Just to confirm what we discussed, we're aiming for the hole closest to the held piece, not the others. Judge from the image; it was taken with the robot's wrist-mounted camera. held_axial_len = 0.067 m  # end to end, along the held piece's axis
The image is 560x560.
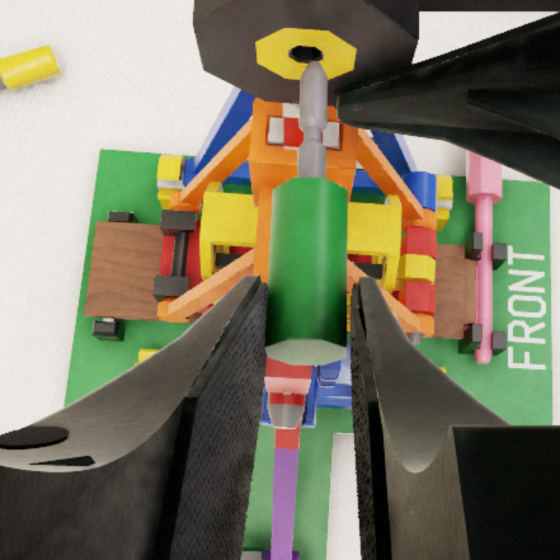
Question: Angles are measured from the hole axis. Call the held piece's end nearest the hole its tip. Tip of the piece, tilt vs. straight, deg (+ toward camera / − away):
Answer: -10°
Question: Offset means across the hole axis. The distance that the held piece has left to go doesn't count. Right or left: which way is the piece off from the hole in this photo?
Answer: It's off to the right.
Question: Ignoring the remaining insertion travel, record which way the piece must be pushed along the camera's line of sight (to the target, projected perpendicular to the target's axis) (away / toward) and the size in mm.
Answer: Away, 2.2 mm
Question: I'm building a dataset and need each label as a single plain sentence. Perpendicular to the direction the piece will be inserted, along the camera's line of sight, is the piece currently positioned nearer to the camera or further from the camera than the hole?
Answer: It is positioned nearer to the camera.
